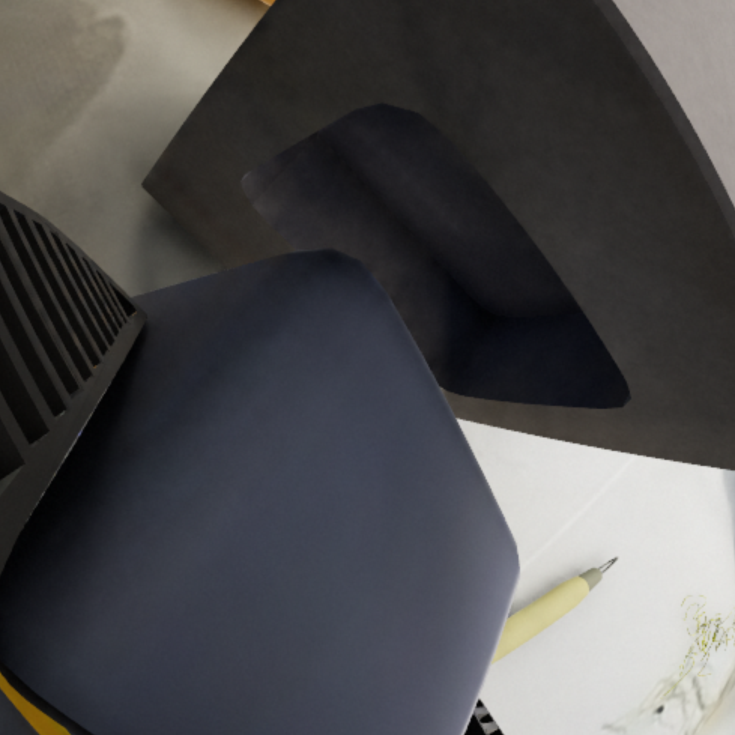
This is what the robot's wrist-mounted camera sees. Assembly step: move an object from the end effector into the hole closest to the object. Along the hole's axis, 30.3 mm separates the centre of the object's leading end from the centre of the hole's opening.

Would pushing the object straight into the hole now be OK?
Not yet. Tilt the object's tail end 3.0° to the left and 23.5° further from the camera, pivoting on its leading end. Turn it 8.4° anticlockwise, as seen from its tail end. Move the object 0.5 mm further from the camera. Then push it straight in.
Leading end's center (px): (314, 443)
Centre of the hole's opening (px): (426, 291)
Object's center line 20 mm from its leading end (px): (239, 551)
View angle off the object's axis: 60.9°
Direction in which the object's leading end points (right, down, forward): [0.51, -0.53, 0.68]
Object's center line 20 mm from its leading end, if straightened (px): (229, 549)
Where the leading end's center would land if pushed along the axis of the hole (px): (427, 290)
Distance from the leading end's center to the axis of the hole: 0.5 mm
